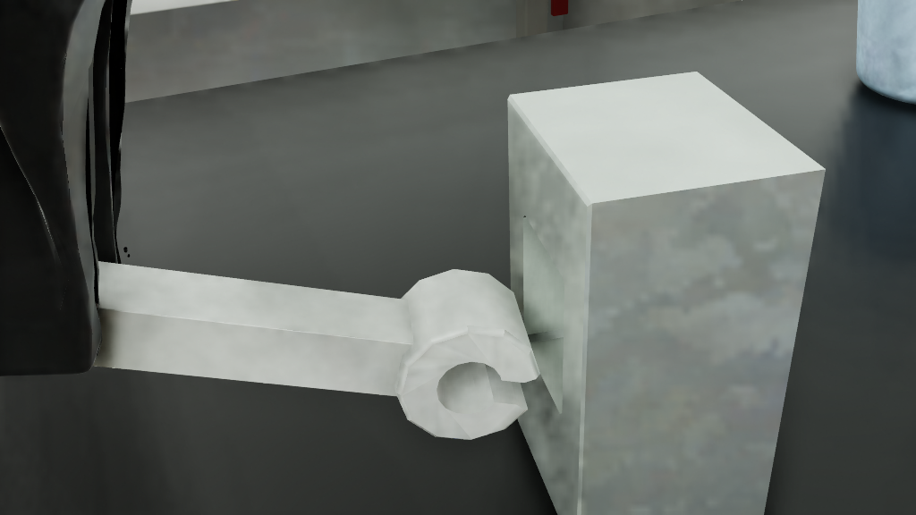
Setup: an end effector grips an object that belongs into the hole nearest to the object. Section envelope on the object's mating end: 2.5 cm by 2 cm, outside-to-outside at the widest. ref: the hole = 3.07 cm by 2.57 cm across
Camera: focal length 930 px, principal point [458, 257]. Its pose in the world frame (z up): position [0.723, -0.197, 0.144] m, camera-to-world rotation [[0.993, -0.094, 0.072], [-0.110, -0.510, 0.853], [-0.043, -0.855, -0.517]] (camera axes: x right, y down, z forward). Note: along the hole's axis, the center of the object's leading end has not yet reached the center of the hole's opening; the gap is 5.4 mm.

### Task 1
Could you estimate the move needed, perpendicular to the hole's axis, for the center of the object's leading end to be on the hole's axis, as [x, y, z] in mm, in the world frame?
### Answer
[-0.7, 6.4, 5.5]
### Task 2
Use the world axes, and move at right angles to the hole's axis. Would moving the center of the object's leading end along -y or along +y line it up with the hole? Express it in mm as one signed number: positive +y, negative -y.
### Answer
6.4
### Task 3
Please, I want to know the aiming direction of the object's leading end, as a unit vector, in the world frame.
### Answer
[0.96, 0.02, -0.27]
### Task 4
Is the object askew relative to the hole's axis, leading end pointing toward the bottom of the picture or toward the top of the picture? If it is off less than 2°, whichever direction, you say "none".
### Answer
down
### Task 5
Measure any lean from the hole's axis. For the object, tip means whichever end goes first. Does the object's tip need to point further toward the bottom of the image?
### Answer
No
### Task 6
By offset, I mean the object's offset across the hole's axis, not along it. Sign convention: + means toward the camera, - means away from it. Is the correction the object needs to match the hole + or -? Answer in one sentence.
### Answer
The correction is -.
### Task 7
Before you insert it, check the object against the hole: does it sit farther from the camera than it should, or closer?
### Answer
Closer
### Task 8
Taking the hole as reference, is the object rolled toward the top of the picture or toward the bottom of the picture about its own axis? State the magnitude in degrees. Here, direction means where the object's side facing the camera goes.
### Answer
1° down
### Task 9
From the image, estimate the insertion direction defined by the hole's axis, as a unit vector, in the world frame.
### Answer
[0.99, 0.11, 0.00]
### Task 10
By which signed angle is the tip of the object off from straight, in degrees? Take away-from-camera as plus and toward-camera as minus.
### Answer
+6°
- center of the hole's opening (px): [542, 313]
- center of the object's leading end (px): [524, 361]
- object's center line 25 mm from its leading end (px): [393, 346]
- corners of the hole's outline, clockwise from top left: [523, 212], [564, 280], [561, 418], [524, 340]
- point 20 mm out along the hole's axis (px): [439, 330]
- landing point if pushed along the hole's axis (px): [552, 356]
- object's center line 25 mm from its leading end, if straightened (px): [392, 383]
